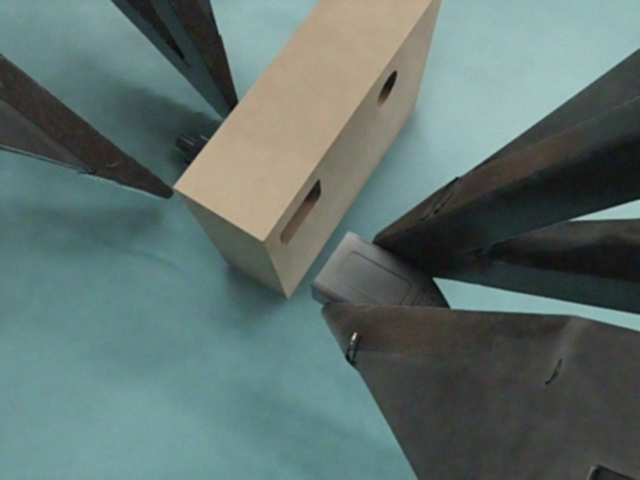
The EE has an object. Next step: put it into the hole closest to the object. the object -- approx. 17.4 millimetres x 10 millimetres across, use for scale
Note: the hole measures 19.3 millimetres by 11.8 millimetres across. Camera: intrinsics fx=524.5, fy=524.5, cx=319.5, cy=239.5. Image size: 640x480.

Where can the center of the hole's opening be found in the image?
x=301, y=214
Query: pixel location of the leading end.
x=328, y=263
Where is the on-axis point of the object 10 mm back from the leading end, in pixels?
x=363, y=284
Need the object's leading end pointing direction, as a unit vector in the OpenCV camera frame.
[-0.84, -0.47, 0.27]
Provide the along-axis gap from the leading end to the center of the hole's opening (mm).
14.7
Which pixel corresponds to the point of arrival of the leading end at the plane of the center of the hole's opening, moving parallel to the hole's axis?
x=278, y=233
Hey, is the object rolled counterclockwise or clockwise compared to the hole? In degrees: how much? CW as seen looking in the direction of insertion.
6.5° clockwise
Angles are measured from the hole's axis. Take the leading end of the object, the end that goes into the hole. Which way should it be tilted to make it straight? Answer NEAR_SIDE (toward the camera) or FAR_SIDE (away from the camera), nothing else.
NEAR_SIDE
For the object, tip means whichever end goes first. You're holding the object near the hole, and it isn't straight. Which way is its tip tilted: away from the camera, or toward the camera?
away
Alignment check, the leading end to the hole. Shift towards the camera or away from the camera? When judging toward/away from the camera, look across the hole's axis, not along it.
away
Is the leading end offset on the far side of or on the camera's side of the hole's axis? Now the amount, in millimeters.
9.4 mm to the camera's side
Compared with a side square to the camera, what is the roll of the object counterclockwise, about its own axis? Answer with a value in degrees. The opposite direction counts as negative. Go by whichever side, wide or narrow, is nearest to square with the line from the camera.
-20.2
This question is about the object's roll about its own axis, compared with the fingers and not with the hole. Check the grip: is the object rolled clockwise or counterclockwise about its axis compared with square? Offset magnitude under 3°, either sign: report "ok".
ok
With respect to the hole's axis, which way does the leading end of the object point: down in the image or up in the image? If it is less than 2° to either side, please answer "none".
none
